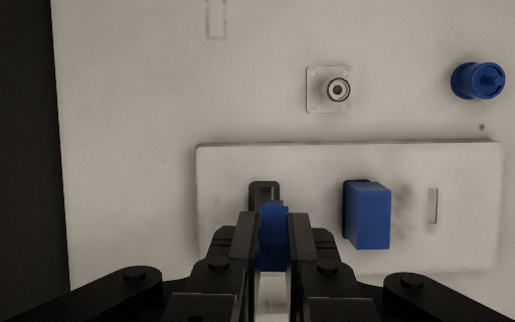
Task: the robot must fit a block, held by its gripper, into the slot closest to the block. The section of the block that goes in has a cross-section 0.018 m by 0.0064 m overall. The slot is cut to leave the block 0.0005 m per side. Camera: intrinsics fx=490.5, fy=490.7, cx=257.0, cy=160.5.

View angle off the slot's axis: 15°
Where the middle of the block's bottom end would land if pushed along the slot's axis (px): (271, 216)

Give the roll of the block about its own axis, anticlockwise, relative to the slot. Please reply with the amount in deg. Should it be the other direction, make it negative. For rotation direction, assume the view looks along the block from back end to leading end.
-1

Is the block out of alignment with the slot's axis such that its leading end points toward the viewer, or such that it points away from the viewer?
Toward

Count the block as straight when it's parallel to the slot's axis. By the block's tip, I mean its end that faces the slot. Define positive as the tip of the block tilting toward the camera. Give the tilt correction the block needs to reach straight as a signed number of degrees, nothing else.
-4
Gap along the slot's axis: 10 mm

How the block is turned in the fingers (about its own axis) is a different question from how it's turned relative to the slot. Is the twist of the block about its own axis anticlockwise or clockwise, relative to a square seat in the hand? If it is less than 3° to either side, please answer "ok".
ok
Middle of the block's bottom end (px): (273, 224)
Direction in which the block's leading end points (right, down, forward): [0.04, -0.25, 0.97]
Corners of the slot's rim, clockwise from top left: (254, 187), (274, 186), (274, 236), (254, 237)
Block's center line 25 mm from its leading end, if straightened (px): (281, 246)

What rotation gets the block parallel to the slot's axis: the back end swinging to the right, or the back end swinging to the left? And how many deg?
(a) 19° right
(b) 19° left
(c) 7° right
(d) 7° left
c

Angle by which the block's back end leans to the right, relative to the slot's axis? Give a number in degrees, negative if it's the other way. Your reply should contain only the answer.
-7

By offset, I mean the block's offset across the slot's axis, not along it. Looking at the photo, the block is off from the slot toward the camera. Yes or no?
No

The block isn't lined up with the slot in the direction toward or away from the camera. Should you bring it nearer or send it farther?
Nearer
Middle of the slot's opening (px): (264, 212)
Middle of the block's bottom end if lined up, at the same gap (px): (266, 219)
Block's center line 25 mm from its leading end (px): (273, 254)
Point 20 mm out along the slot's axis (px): (269, 227)
